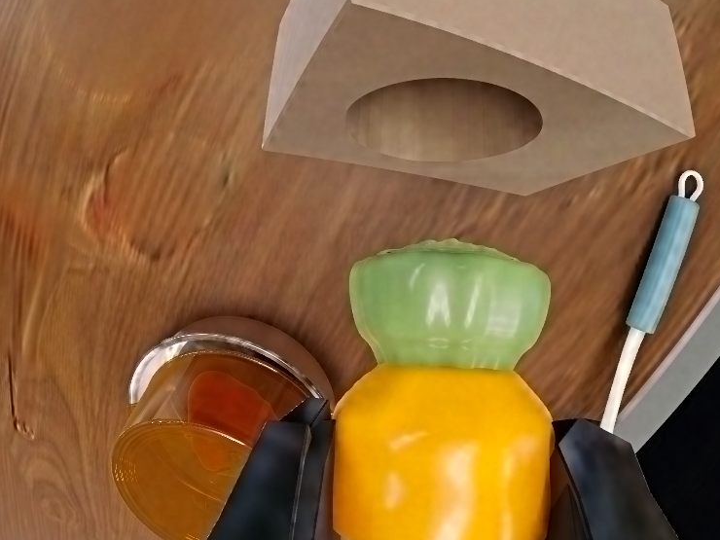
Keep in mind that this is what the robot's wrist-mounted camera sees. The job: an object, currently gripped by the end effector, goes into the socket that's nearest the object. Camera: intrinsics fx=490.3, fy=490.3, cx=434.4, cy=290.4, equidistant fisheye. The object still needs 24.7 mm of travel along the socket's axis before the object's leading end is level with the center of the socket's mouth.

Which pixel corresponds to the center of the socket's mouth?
[443, 127]

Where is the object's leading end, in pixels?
[456, 245]

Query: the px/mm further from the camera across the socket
2.1

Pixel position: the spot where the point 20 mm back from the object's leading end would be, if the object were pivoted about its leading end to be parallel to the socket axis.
[456, 366]

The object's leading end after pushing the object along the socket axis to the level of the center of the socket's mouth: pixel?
[455, 111]

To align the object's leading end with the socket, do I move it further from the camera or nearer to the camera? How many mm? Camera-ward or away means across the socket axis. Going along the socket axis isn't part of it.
6.9 mm further

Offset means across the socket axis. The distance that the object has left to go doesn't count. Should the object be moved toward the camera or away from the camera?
away from the camera

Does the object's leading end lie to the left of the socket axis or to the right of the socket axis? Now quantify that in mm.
2.4 mm right

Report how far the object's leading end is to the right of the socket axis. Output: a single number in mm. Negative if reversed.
2.4

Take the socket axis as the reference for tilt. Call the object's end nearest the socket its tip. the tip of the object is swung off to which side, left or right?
right

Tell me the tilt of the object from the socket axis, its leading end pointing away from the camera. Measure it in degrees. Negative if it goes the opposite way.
1

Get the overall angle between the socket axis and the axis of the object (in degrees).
4
